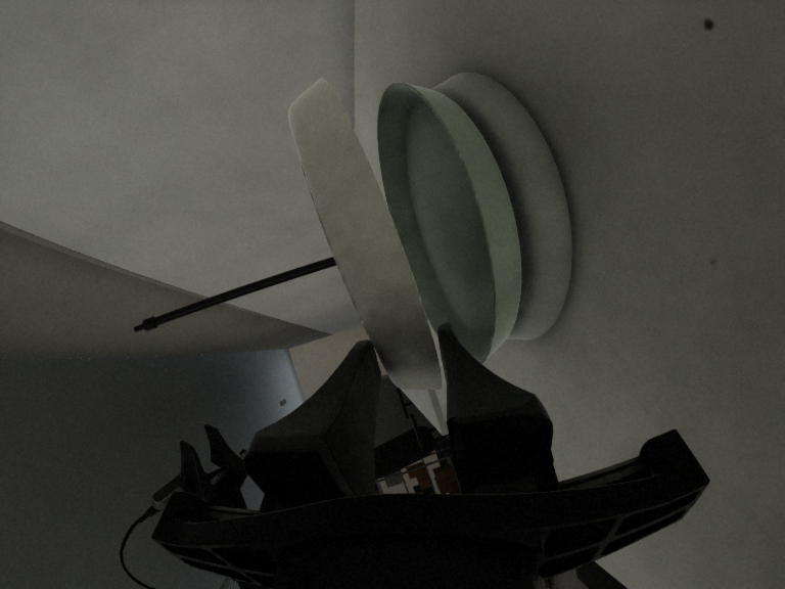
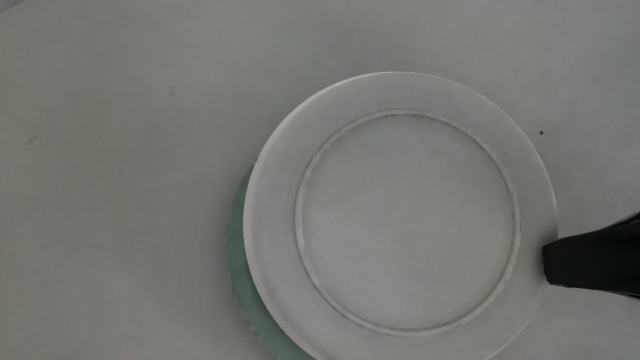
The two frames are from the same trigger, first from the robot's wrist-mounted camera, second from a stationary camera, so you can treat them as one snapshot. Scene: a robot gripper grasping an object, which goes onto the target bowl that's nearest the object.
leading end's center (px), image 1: (375, 235)
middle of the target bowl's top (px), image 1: (421, 229)
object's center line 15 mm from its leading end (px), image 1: (351, 245)
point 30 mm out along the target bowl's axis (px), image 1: (376, 242)
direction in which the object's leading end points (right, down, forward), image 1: [0.93, -0.37, 0.06]
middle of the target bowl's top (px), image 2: (366, 240)
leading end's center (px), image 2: (399, 220)
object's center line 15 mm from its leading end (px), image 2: (404, 219)
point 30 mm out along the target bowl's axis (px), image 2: (374, 235)
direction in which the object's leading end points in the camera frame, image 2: [-0.02, 0.14, 0.99]
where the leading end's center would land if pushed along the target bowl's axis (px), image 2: (388, 227)
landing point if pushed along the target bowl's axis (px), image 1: (426, 221)
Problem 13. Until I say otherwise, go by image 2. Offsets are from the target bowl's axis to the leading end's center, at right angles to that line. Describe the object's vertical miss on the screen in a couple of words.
Too far up
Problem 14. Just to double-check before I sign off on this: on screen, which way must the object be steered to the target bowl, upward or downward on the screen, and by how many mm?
Downward, 9 mm
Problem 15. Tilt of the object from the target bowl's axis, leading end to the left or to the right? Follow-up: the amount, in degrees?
1.5° right
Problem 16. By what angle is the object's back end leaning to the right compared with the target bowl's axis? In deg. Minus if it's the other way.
-1.5
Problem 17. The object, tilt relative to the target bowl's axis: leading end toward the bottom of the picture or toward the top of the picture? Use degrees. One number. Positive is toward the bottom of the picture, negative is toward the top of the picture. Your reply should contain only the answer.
-5.4
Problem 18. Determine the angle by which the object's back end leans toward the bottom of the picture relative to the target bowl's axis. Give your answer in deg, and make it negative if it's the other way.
5.4
